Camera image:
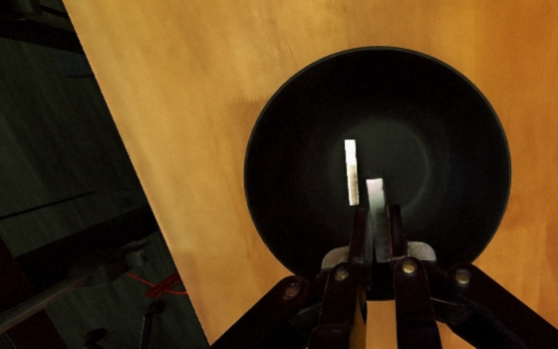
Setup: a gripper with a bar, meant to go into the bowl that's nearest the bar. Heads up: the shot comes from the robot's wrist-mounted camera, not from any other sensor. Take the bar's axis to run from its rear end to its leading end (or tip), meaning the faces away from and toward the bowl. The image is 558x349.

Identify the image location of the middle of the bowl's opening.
[381, 194]
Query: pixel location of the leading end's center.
[380, 212]
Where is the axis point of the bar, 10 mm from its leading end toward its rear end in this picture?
[380, 221]
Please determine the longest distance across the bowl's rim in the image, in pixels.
262 px
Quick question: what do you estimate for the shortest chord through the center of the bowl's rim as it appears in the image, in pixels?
248 px
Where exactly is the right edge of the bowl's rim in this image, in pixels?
[509, 178]
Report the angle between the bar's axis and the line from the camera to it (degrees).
30.1°
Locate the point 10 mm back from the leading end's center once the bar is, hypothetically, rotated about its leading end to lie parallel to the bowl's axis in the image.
[381, 219]
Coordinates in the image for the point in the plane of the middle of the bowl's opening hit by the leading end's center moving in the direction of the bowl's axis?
[379, 208]
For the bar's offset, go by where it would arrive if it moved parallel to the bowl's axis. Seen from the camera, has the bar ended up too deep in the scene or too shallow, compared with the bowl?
Too deep
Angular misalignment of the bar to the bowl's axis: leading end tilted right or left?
Right
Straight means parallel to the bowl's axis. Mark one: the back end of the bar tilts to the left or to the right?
left
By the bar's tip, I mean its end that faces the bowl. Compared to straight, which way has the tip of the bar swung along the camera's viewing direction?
Toward the camera
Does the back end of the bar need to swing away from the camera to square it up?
No
